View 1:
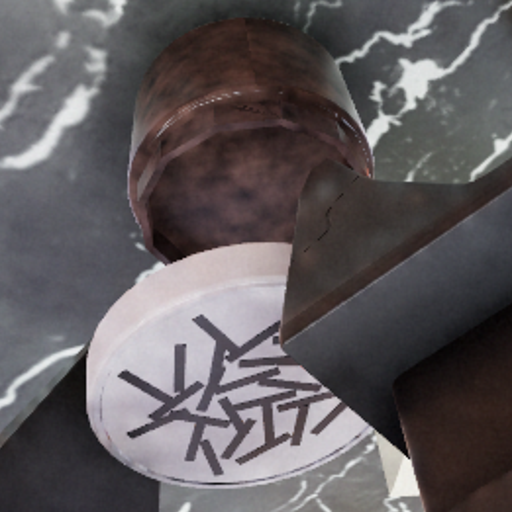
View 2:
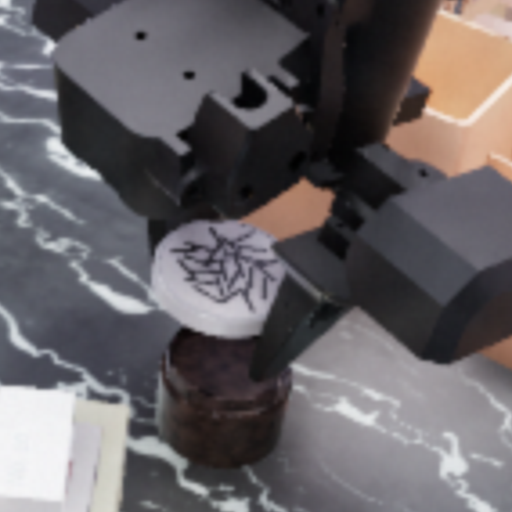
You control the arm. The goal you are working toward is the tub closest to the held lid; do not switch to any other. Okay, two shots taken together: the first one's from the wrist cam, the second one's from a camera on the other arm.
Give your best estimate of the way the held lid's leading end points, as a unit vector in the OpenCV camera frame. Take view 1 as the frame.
[-0.16, -0.60, 0.78]
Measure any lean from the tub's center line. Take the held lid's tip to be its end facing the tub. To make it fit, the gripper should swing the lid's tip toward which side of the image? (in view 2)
Right
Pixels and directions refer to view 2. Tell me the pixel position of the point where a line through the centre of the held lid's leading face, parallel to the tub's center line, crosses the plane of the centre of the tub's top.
(215, 346)
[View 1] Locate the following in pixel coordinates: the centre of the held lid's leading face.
(243, 355)
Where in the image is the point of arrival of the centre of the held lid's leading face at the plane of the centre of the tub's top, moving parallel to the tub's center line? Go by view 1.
(231, 234)
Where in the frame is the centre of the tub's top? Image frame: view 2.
(228, 356)
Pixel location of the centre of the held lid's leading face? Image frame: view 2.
(224, 285)
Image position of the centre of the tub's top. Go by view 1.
(256, 215)
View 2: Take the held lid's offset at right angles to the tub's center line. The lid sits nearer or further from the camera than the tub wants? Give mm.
Further, 4 mm.
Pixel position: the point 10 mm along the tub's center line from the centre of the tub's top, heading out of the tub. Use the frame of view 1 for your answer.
(262, 254)
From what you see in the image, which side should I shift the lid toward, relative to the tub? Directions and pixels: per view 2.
The right
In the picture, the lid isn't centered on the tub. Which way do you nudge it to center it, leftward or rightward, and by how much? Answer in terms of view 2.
Rightward, 5 mm
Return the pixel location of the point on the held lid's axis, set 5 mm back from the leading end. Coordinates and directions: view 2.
(226, 274)
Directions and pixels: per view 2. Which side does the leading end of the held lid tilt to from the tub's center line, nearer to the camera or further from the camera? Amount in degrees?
3.2 deg further
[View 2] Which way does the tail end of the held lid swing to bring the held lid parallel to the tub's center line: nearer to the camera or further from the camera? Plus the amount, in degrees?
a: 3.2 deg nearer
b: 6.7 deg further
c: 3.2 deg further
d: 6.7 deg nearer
c
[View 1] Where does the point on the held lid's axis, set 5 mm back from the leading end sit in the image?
(248, 380)
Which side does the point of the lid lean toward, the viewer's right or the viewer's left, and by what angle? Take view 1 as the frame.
The viewer's left, 3.7°
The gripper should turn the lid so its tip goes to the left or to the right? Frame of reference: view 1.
So the tip goes to the right.
